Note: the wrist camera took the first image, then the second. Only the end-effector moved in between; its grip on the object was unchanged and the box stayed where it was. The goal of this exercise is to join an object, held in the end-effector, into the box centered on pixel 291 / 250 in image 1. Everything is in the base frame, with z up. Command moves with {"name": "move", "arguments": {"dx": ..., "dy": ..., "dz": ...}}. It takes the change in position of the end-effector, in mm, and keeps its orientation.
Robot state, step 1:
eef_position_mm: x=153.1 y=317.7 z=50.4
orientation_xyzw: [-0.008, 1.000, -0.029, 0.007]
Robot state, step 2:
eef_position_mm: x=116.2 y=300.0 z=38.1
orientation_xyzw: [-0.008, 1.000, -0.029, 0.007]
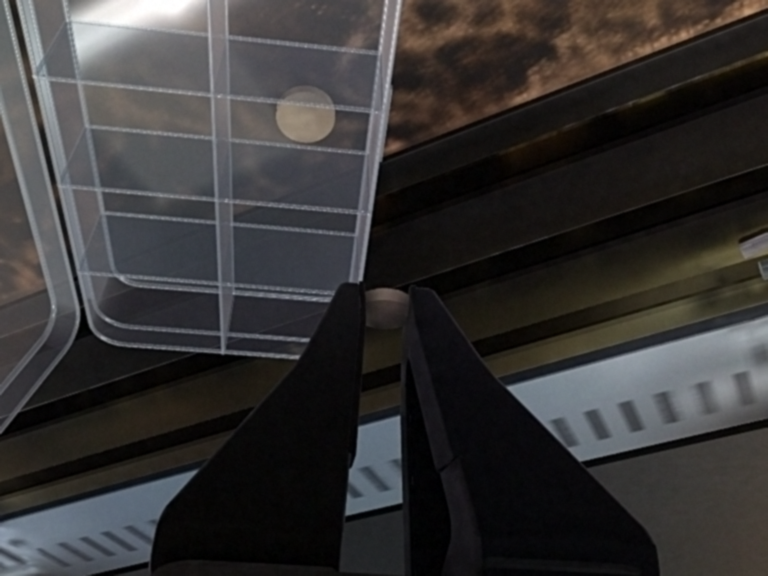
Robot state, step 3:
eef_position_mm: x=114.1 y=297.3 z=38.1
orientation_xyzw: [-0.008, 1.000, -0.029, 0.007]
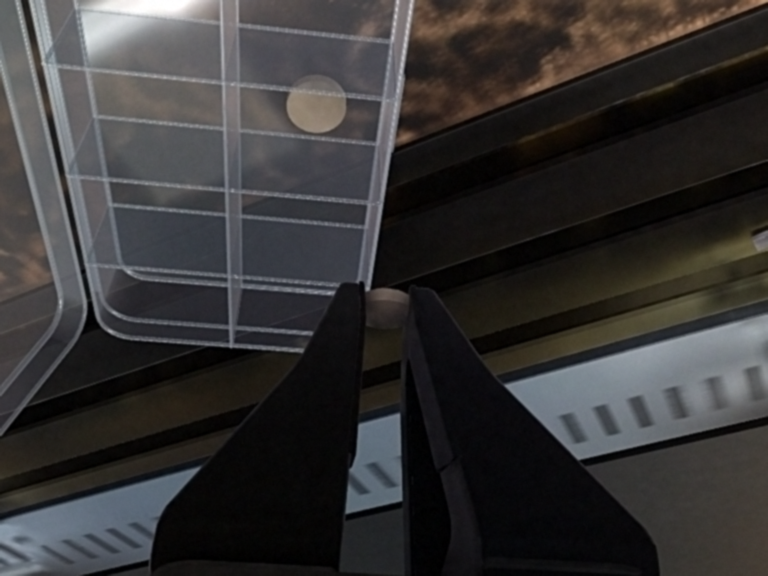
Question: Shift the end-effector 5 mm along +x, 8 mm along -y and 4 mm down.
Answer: {"name": "move", "arguments": {"dx": 5.0, "dy": -8.0, "dz": -4.0}}
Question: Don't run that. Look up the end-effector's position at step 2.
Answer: x=116.2 y=300.0 z=38.1
